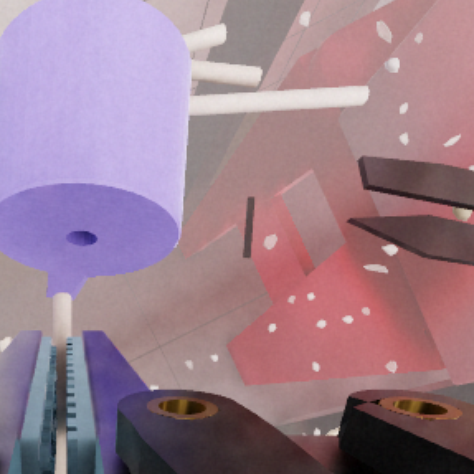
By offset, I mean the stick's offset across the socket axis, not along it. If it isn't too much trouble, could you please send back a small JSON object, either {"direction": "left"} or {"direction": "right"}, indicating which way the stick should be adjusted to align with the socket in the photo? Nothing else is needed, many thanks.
{"direction": "right"}
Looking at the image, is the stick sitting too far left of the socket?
Yes
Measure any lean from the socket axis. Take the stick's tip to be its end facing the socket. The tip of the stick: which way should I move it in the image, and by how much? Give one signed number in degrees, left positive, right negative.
-3°
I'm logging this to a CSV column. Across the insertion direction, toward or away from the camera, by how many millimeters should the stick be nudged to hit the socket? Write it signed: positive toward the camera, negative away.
3.8
